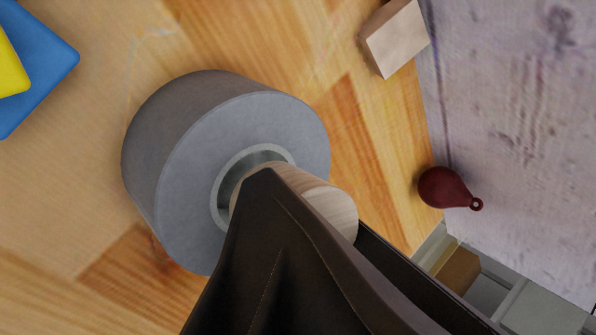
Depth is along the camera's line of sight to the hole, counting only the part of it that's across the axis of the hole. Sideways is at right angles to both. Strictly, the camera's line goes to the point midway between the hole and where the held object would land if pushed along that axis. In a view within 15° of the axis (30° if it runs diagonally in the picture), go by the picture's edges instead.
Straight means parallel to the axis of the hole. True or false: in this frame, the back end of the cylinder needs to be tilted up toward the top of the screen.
False

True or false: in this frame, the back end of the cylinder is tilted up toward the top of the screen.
True

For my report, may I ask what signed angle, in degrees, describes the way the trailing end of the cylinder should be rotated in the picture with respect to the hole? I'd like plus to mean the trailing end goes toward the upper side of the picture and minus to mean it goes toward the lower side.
-2°

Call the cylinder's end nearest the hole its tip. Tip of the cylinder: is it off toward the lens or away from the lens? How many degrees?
Away from the lens, 10°

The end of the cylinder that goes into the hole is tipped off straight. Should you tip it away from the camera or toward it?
toward
